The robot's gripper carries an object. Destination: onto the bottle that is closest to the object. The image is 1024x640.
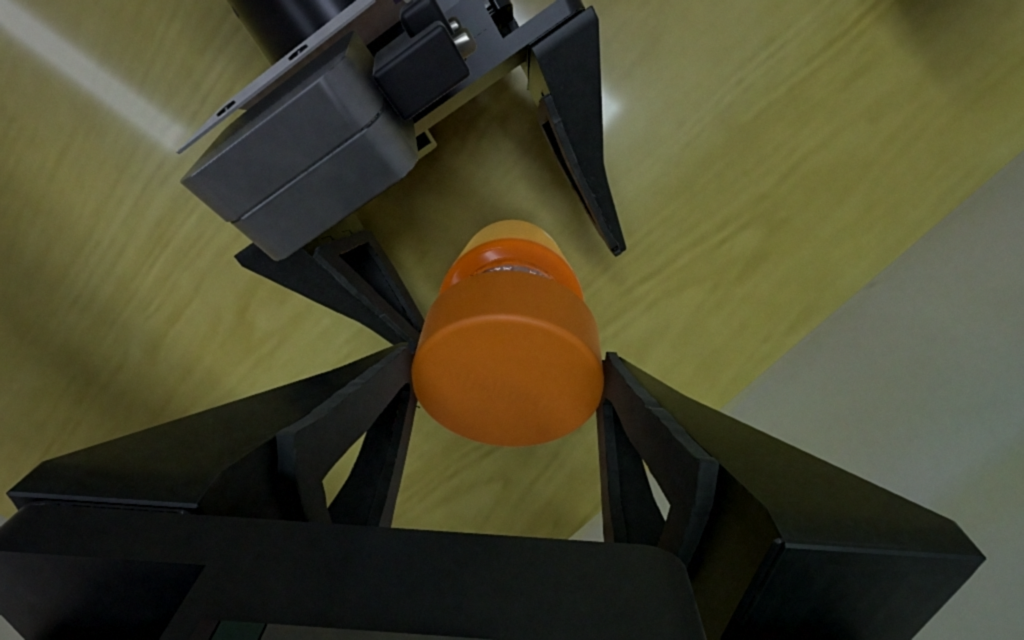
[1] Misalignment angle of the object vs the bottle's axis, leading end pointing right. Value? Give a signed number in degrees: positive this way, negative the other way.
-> +2
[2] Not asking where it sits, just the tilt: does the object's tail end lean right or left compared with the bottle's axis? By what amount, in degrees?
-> 2° left
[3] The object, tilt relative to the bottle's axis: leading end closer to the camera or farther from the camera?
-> closer
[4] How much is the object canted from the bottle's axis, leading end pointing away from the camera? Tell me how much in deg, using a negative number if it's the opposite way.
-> -23
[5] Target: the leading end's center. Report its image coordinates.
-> (510, 342)
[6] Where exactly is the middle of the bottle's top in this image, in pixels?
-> (509, 330)
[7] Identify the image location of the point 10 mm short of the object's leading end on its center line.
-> (508, 367)
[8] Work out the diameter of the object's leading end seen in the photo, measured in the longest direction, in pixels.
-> 175
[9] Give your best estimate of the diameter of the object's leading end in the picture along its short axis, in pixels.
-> 130
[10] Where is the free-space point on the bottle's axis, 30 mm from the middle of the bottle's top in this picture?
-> (508, 368)
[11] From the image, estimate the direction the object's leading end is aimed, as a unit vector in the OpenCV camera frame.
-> [0.06, -0.64, 0.77]
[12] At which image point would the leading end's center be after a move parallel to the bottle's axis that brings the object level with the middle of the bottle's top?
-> (511, 331)
